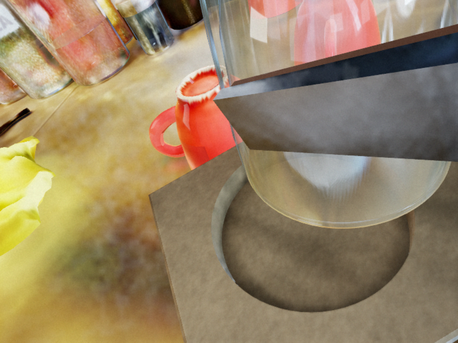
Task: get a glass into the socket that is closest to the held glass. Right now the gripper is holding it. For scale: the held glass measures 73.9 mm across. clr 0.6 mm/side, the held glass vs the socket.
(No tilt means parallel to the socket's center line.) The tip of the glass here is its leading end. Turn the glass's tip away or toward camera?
toward
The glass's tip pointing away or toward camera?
away
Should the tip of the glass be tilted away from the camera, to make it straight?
No
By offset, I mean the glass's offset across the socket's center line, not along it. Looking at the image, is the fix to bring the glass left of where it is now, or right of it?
The fix is to bring it left.
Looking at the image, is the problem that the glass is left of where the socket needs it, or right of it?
It's right of it.
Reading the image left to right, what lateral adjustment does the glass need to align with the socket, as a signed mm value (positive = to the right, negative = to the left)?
-17 mm
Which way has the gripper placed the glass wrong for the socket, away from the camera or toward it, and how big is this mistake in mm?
Away from the camera, 21 mm.
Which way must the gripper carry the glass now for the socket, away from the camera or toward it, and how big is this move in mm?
Toward the camera, 21 mm.
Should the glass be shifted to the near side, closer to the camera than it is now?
Yes
